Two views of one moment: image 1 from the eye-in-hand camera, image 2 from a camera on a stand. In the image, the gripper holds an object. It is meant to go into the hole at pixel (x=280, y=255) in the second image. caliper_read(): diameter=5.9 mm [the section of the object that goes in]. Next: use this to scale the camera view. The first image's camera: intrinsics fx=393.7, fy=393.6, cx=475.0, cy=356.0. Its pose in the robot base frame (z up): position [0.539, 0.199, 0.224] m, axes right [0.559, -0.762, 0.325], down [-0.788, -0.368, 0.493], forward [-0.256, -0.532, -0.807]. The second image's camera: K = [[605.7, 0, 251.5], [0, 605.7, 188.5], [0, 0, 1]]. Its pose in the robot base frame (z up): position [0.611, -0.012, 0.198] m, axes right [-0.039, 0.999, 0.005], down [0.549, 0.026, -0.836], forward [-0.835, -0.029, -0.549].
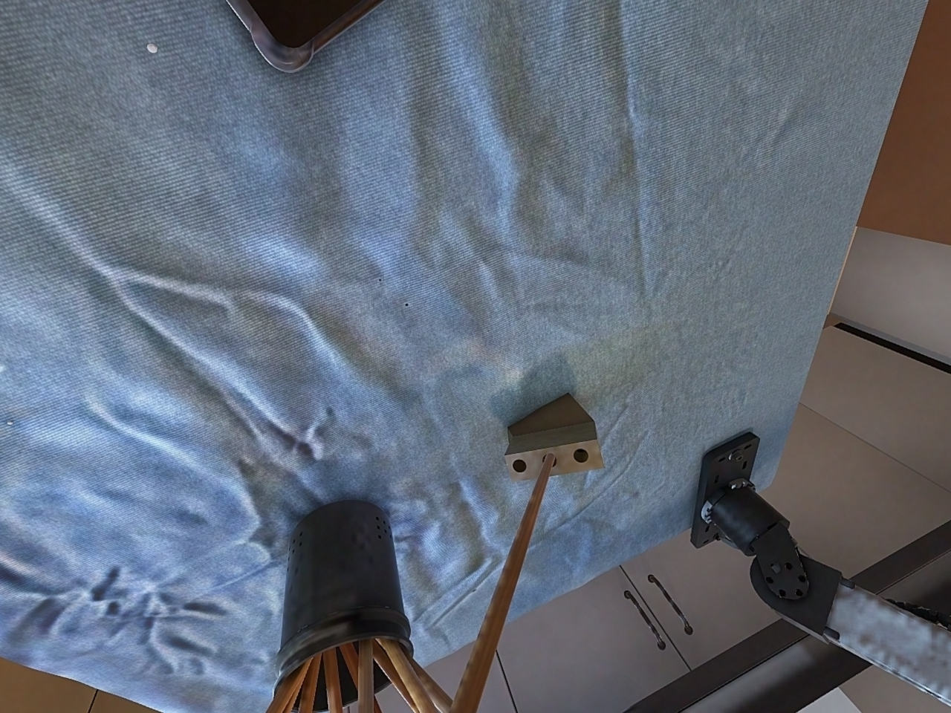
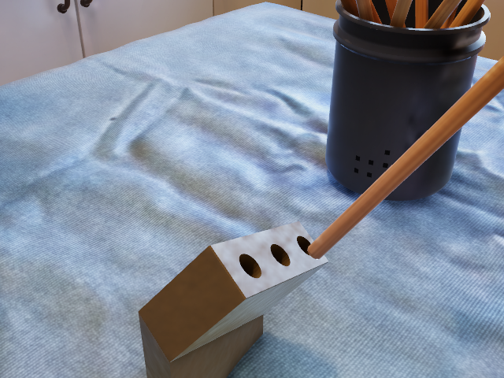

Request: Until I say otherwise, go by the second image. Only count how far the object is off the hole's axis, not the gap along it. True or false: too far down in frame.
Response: True
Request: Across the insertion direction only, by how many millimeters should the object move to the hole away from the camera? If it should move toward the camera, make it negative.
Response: +4.7 mm
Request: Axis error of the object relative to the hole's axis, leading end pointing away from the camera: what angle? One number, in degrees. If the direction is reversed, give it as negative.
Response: -8
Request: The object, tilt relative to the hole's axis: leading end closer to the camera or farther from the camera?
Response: Closer
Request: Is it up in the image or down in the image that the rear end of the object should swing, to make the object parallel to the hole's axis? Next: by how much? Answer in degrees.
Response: 4 degrees down
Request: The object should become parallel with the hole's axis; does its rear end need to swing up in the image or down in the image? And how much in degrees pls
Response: 4 degrees down
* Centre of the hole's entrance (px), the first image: (549, 460)
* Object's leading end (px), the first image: (550, 456)
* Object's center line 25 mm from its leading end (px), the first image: (543, 476)
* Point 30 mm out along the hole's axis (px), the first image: (546, 480)
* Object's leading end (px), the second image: (311, 255)
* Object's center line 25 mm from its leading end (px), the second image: (364, 205)
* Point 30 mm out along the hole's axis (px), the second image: (340, 204)
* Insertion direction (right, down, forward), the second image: [-0.65, 0.62, 0.44]
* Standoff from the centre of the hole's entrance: 11.8 mm
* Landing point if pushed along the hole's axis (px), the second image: (288, 274)
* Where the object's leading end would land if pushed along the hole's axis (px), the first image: (551, 449)
